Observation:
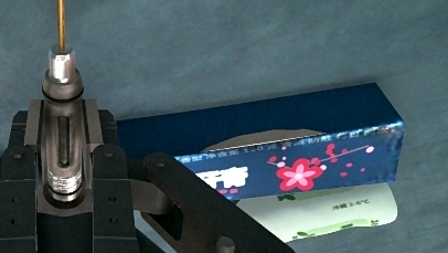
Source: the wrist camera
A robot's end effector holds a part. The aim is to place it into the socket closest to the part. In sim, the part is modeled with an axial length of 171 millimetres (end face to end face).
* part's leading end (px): (64, 189)
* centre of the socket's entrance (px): (64, 189)
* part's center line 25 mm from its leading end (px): (64, 157)
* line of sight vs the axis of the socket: 36°
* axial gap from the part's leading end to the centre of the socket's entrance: 1.1 mm
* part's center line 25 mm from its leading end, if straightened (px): (64, 159)
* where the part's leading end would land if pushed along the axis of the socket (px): (64, 190)
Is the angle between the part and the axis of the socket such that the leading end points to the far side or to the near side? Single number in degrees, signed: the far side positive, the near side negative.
-3
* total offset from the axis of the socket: 0.6 mm
